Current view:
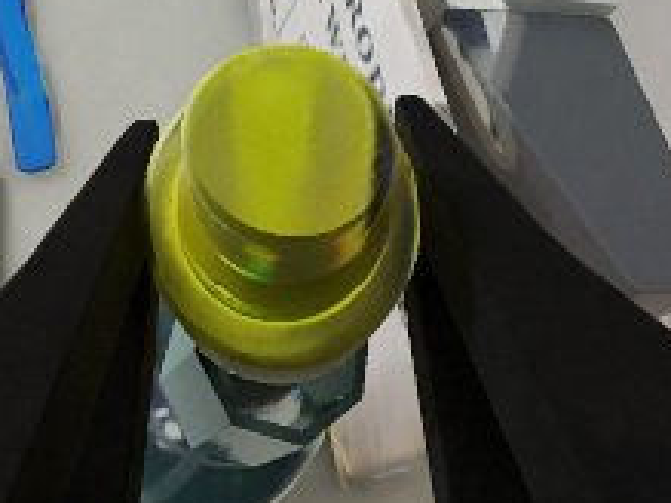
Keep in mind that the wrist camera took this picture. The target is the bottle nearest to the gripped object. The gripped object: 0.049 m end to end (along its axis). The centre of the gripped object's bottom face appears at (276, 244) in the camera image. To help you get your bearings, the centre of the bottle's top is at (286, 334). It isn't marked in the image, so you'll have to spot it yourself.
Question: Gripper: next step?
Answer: Tilt the gripped object's tail end 15° right and 7° up in the image, pivoting on its leading end. Move the gripped object 4.7 mm right and 7.3 mm down in the image. Then slide it straight on.
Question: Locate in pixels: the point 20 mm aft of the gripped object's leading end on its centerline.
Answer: (280, 212)
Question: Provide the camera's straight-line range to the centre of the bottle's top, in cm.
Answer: 13.2 cm
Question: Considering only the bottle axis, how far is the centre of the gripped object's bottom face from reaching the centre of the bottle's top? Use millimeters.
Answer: 10.8 mm
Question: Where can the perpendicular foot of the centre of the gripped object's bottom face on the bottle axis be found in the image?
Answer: (313, 314)
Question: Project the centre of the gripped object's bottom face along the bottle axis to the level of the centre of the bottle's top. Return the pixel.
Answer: (252, 268)
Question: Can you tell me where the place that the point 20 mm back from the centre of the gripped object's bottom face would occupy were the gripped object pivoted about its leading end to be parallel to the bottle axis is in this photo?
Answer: (329, 191)
